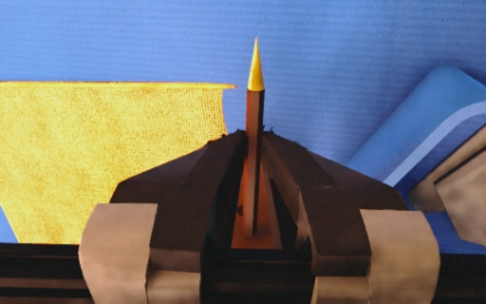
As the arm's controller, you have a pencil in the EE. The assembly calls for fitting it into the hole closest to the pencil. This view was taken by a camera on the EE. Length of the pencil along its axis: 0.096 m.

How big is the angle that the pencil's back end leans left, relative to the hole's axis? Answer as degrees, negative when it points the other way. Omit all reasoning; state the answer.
9
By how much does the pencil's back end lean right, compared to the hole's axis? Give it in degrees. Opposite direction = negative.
-9
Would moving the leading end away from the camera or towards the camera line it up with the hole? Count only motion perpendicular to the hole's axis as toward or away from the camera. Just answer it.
Away
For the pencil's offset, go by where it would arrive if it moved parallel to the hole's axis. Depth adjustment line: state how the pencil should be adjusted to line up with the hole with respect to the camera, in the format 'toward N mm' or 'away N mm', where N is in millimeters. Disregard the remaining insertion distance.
away 16.7 mm
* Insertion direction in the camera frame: [-0.18, 0.82, 0.54]
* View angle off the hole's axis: 49°
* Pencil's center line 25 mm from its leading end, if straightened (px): (259, 193)
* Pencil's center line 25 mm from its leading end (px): (251, 192)
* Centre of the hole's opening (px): (245, 210)
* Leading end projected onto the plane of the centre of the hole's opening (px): (248, 235)
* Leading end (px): (249, 232)
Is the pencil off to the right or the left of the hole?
It's off to the right.
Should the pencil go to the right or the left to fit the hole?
It should go to the left.
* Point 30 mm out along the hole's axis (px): (256, 165)
